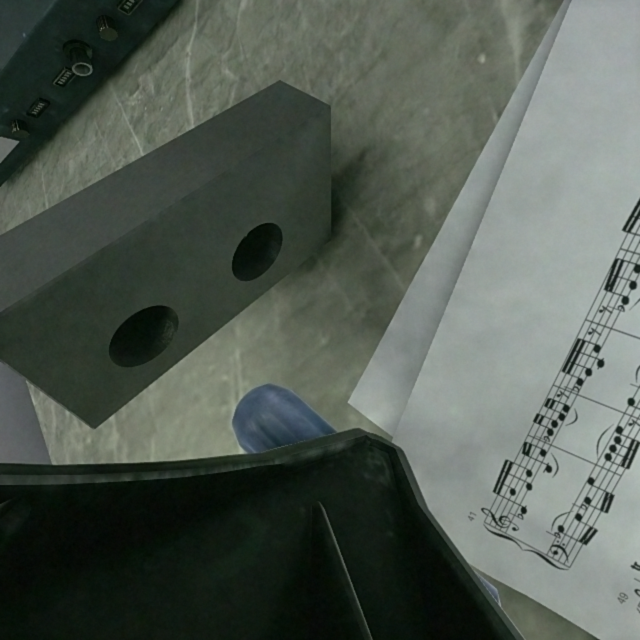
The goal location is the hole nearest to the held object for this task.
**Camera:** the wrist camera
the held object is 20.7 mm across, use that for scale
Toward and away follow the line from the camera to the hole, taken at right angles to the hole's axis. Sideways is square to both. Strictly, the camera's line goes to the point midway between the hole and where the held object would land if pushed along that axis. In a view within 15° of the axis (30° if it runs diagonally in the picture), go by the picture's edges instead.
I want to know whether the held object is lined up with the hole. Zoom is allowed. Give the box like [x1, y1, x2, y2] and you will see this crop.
[50, 220, 330, 500]
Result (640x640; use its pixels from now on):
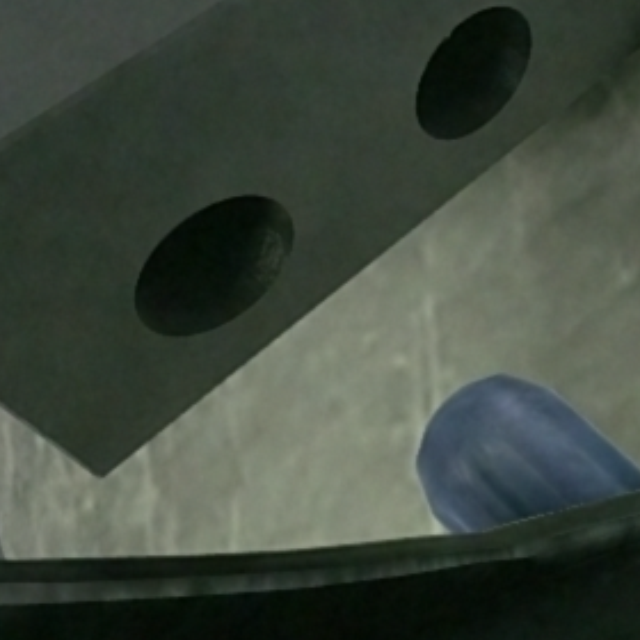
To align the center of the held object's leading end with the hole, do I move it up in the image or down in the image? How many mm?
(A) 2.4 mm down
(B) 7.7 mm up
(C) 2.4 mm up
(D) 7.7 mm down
D
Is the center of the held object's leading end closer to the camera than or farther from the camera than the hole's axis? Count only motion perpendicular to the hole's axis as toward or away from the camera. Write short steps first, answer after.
Leading end at [454, 413], hole at [219, 267]
Gap along the axis ≈ 34.7 mm
Pushed straight in, it lands at [290, 254]
Its miss has a component of 37.4 px farther from the camera
Scale that way ≈ 4.55 px/mm
Offset = 37.4 / 4.55 = 8.2 mm
Answer: Farther
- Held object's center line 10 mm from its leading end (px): [509, 466]
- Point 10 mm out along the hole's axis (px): [264, 313]
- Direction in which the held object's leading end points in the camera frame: [-0.73, -0.57, 0.38]
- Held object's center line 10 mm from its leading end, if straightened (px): [509, 466]
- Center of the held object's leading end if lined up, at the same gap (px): [388, 441]
